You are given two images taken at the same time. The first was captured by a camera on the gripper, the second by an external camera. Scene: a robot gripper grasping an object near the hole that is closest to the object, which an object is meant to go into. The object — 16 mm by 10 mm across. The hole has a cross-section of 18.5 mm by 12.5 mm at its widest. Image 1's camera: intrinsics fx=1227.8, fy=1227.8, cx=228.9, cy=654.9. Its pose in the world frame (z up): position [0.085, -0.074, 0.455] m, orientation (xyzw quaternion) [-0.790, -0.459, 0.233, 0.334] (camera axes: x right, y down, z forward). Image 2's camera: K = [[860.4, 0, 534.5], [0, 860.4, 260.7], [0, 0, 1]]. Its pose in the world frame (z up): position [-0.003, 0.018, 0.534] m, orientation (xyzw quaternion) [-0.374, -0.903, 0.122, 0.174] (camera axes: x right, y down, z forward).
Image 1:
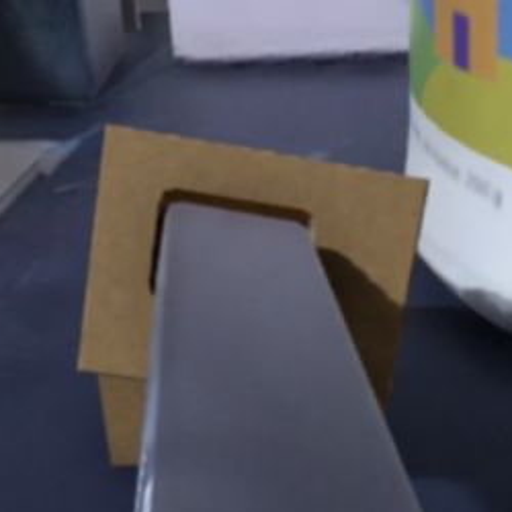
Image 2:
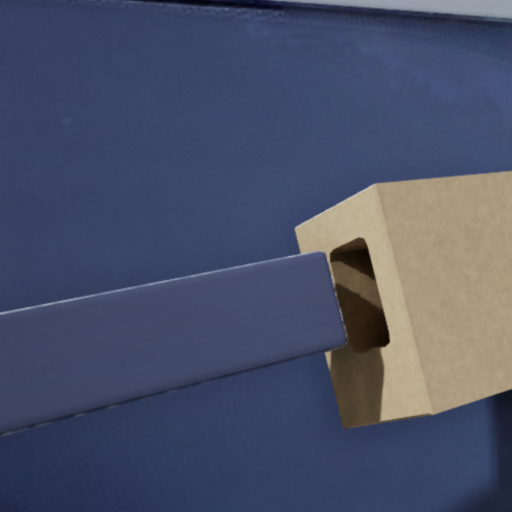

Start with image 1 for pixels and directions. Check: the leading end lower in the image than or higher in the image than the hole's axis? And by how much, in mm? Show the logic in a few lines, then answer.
Leading end at (231, 256), hole at (231, 255)
Gap along the axis ≈ 5.2 mm
Pushed straight in, it lands at (228, 257)
Its miss has a component of 1.6 px toward the bottom of the picture
Scale that way ≈ 9.02 px/mm
Offset = 1.6 / 9.02 = 0.2 mm
Final answer: lower, 0.2 mm
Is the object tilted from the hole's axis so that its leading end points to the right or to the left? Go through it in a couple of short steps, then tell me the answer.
Leading end at (231, 256)
50 mm back along its center line: (251, 401)
If it were straight, that would be at (271, 242)
The difference has a component of 17.3 px to the left
At about 13.21 px/mm, that's 17.3 / 13.21 = 1.3 mm
Its back end leans asin(1.3 / 50) = 1° that way, so its leading end points to the right
Final answer: right
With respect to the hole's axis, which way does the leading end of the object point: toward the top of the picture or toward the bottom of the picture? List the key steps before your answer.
Leading end at (231, 256)
50 mm back along its center line: (251, 401)
If it were straight, that would be at (271, 242)
The difference has a component of 159.9 px toward the bottom of the picture
At about 13.72 px/mm, that's 159.9 / 13.72 = 11.7 mm
Its back end leans asin(11.7 / 50) = 14° that way, so its leading end points toward the top of the picture
Final answer: up
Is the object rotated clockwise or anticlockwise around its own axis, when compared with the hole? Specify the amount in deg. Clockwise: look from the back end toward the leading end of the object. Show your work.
Across its leading end, its midline runs from (160, 244) to (301, 268)
Matched to the hole, that would run from (160, 244) to (301, 267)
So it's rolled about 1° clockwise
Final answer: clockwise, 1°
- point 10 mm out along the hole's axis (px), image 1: (237, 253)
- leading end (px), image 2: (330, 300)
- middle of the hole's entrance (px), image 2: (358, 296)
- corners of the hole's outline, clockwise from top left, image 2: (327, 252), (364, 234), (392, 344), (353, 355)
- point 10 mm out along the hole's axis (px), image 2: (305, 307)
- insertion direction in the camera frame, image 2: [0.71, -0.14, 0.69]
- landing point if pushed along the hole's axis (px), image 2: (357, 295)
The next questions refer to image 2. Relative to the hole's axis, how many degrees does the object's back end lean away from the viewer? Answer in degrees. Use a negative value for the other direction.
+13
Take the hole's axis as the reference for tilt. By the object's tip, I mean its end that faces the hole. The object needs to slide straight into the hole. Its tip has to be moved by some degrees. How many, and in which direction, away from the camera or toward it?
13 degrees, away from the camera.
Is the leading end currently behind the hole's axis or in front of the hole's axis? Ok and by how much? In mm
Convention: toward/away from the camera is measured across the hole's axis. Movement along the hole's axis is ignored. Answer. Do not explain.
behind, 0.3 mm
